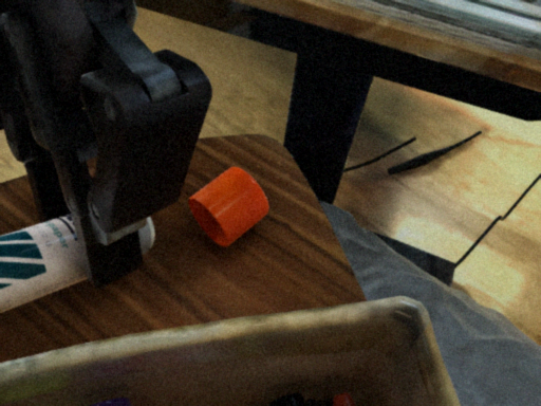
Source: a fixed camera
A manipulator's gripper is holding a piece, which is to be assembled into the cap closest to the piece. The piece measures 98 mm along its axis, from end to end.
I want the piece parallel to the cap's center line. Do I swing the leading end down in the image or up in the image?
up
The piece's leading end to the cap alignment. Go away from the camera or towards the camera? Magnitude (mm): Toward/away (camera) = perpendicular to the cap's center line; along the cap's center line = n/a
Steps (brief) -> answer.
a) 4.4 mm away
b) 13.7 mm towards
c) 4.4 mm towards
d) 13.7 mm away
Leading end at (141, 224), cap at (208, 222)
Gap along the axis ≈ 22.7 mm
Pushed straight in, it lands at (182, 193)
Its miss has a component of 2.7 px away from the camera
Scale that way ≈ 0.62 px/mm
Offset = 2.7 / 0.62 = 4.4 mm
Answer: c
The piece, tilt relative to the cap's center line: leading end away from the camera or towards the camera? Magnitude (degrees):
away, 19°
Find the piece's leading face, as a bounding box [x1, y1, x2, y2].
[127, 199, 156, 249]
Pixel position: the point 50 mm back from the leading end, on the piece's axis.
(29, 263)
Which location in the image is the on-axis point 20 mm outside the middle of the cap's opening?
(172, 250)
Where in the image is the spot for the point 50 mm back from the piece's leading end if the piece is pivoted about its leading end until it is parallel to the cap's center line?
(41, 298)
